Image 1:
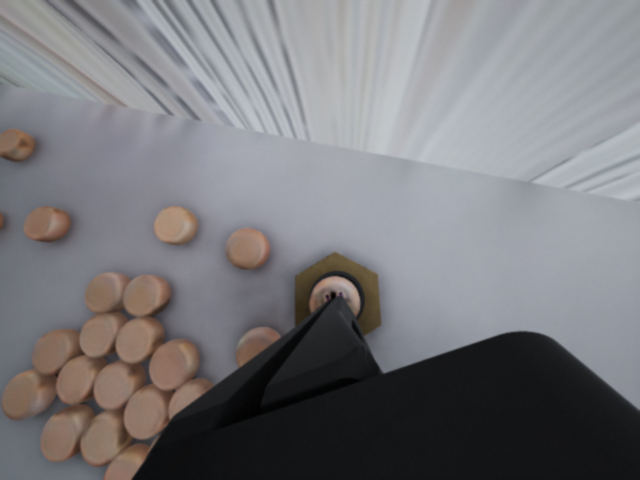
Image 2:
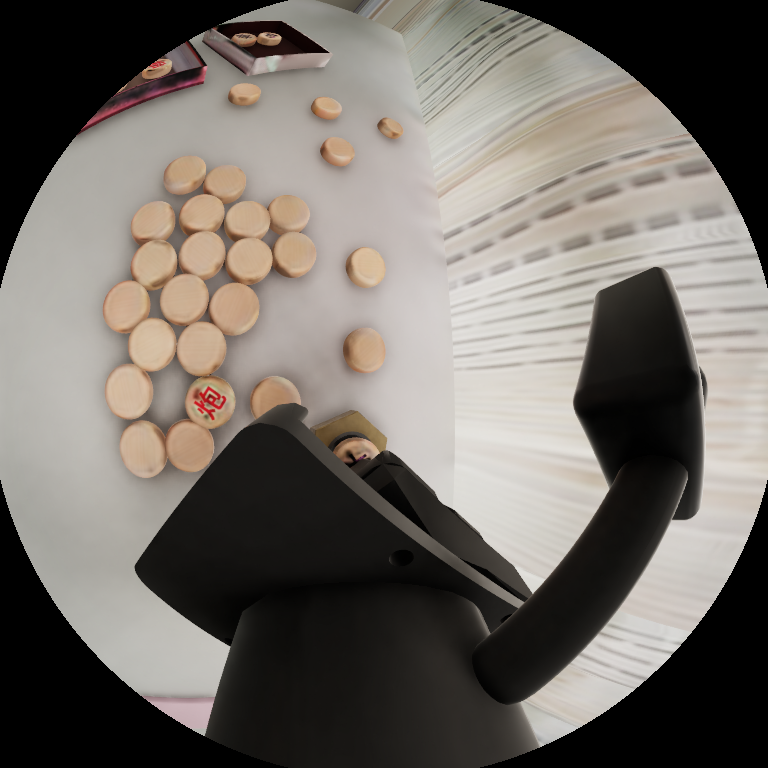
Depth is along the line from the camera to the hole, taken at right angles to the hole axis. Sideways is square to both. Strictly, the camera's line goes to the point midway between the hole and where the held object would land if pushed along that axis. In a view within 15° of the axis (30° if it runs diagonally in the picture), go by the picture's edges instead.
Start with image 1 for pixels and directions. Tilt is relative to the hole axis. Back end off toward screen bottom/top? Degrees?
Toward screen bottom, 16°
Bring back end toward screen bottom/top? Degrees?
Toward screen top, 16°
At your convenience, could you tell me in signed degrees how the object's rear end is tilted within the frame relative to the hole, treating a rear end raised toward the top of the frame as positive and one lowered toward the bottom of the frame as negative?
-16°
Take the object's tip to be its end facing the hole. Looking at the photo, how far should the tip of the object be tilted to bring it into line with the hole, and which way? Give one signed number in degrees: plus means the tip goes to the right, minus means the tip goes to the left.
-6°
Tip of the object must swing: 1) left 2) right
1
